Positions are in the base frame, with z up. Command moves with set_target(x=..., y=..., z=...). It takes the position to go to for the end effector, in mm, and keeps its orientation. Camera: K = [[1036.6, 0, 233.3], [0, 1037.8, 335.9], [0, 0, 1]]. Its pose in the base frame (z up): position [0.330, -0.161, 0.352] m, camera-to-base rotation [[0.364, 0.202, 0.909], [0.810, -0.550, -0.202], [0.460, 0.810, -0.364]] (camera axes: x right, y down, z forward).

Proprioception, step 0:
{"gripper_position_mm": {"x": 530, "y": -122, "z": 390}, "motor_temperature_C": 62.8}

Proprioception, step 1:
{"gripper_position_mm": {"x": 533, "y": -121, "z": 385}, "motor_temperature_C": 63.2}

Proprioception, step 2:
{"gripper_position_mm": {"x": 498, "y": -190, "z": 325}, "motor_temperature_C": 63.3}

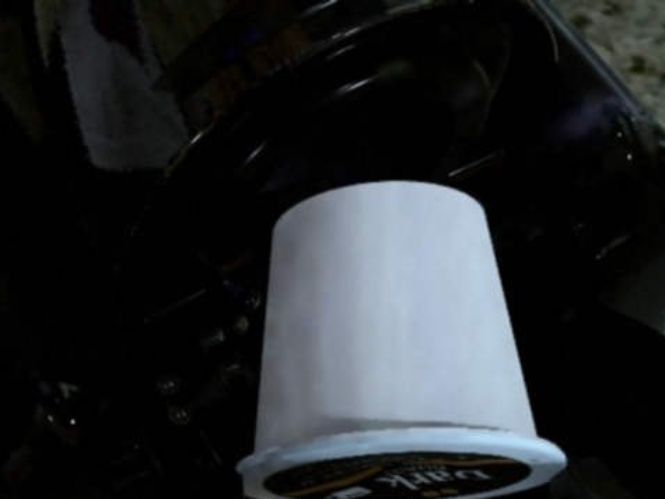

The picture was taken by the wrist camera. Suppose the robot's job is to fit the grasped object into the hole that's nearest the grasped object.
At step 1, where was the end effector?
{"x": 533, "y": -121, "z": 385}
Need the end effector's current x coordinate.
498 mm
